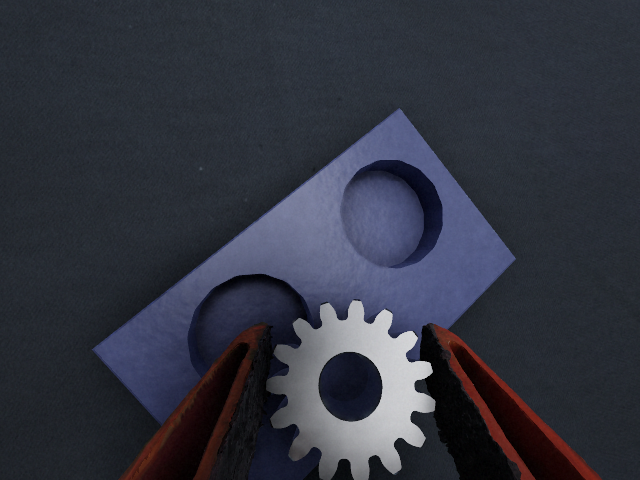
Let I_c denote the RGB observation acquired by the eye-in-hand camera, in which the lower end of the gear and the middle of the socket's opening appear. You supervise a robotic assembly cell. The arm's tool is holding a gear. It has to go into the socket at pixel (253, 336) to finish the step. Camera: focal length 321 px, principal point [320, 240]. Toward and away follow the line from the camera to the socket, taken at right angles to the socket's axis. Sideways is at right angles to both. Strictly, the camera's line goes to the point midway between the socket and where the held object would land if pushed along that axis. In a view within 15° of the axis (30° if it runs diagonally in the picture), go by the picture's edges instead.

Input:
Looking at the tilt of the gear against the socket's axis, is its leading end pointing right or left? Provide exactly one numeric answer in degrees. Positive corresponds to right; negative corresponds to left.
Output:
+5
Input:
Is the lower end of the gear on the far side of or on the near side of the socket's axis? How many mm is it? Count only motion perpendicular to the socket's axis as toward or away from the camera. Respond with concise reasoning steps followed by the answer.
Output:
Leading end at [344, 375], socket at [253, 336]
Gap along the axis ≈ 16.1 mm
Pushed straight in, it lands at [332, 360]
Its miss has a component of 59.8 px to the far side
Scale that way ≈ 2.75 px/mm
Offset = 59.8 / 2.75 = 21.7 mm
Answer: Far side, 21.7 mm
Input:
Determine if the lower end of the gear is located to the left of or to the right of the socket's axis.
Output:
Right
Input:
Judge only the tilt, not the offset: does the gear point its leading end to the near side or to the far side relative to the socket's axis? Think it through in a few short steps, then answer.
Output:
If it were straight, the gear would be seen about 24° from end-on
It's seen about 6° from end-on
Its back end leans 24 - 6 = 18° to the near side, so its leading end points to the far side
Answer: Far side
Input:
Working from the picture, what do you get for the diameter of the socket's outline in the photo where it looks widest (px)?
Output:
130 px
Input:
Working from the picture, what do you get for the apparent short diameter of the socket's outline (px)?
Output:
122 px
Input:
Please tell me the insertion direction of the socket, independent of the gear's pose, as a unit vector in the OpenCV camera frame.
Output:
[-0.20, 0.08, 0.98]
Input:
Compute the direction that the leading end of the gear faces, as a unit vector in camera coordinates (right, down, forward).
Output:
[0.01, 0.30, 0.95]
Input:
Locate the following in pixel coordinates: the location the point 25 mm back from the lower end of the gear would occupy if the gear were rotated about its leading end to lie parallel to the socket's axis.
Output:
[372, 408]
